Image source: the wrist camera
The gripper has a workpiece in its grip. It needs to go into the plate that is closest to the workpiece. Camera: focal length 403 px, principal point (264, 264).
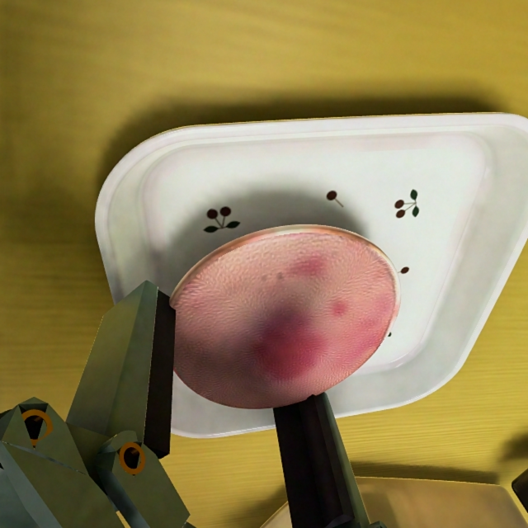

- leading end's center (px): (284, 326)
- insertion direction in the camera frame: [-0.19, -0.60, 0.78]

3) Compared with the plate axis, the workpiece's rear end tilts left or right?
right

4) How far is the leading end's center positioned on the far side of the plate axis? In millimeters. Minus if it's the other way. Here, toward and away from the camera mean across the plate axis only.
-10.4

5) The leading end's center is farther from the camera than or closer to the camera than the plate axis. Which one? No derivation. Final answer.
closer

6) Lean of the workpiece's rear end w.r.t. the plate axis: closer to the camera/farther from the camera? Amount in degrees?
1 degree closer

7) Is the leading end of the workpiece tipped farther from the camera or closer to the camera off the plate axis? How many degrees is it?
1 degree farther
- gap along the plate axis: 7.1 mm
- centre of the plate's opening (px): (327, 315)
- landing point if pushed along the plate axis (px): (280, 313)
